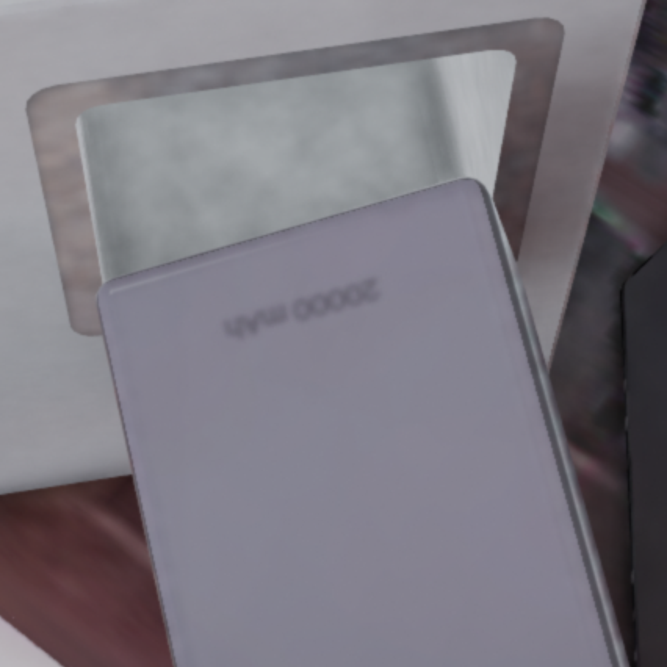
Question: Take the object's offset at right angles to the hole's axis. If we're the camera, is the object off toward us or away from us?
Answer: away from us

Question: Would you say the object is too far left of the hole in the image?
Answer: No

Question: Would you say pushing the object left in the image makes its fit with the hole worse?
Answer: No

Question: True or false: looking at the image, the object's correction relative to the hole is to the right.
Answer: False

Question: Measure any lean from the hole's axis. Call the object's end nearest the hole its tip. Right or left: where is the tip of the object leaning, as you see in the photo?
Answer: left

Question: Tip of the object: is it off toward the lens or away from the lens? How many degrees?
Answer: Toward the lens, 12.5°

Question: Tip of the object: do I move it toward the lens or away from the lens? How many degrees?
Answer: Away from the lens, 12.5°

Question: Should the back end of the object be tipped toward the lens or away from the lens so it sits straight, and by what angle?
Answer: Toward the lens, 12.5°
